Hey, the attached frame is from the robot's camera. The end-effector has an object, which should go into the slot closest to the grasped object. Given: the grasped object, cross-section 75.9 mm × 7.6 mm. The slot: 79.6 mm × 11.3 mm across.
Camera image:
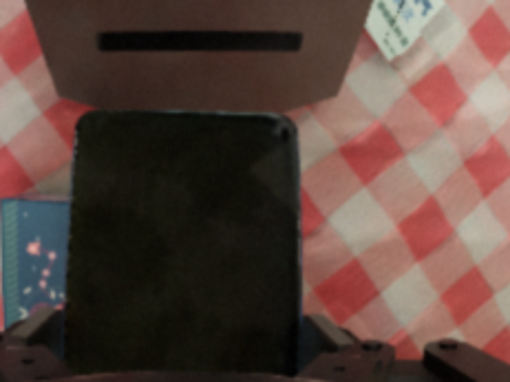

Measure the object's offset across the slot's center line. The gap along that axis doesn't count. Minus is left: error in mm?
-5.0 mm

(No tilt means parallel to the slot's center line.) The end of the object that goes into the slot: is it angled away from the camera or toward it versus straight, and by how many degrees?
Toward the camera, 12°

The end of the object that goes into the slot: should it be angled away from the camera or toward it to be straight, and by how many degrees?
Away from the camera, 12°

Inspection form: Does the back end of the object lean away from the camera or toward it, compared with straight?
The back end leans 12° away from the camera.
